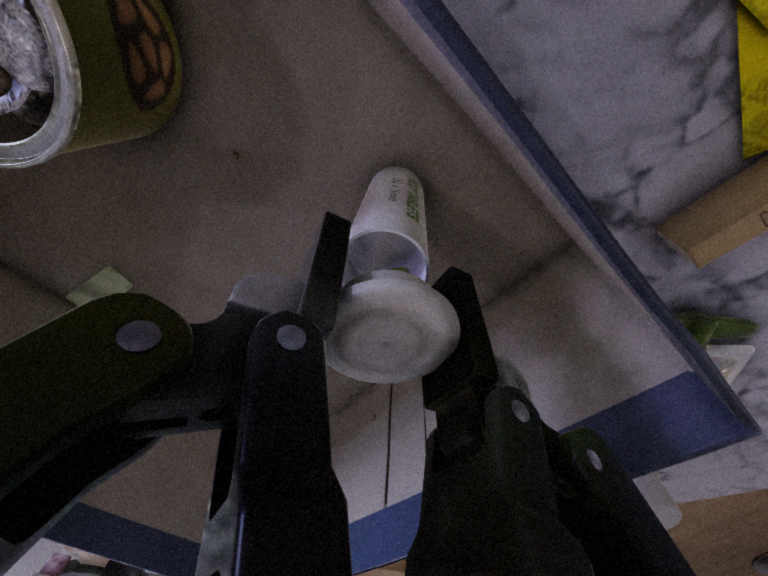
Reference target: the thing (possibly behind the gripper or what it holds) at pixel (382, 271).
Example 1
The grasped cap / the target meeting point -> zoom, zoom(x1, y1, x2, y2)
zoom(300, 150, 530, 380)
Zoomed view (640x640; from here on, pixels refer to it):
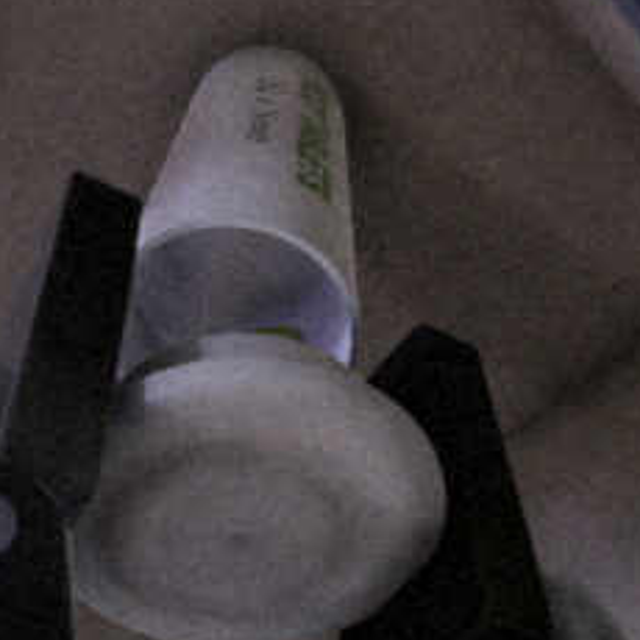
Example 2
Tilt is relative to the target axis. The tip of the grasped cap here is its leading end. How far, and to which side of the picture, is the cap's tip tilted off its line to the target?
6.7° to the left
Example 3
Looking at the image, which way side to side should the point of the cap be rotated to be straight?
Right
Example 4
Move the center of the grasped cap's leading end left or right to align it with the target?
Left
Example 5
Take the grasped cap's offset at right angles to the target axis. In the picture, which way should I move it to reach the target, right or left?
left
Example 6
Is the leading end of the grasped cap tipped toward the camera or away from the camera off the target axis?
Toward
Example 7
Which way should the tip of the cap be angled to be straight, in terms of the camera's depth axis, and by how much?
Away from the camera, 6.6°
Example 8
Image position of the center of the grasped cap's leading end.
[240, 448]
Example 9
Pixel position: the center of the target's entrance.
[230, 339]
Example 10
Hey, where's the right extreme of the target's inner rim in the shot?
[350, 356]
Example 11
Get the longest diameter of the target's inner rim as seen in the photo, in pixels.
243 px
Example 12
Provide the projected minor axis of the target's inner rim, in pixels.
207 px
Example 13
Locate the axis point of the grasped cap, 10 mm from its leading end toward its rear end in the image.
[243, 528]
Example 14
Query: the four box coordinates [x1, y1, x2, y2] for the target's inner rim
[109, 226, 352, 437]
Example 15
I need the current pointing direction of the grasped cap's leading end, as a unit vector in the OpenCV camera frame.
[-0.02, -0.64, 0.77]
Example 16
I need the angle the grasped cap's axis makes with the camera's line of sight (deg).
44.0°
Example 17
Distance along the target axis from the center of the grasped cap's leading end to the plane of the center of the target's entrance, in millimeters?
21.4 mm
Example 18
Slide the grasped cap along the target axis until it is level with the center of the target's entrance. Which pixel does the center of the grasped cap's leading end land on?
[254, 336]
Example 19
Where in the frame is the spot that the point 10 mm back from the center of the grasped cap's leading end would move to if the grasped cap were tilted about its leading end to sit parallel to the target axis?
[231, 517]
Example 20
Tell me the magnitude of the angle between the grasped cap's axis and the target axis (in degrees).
9.4°
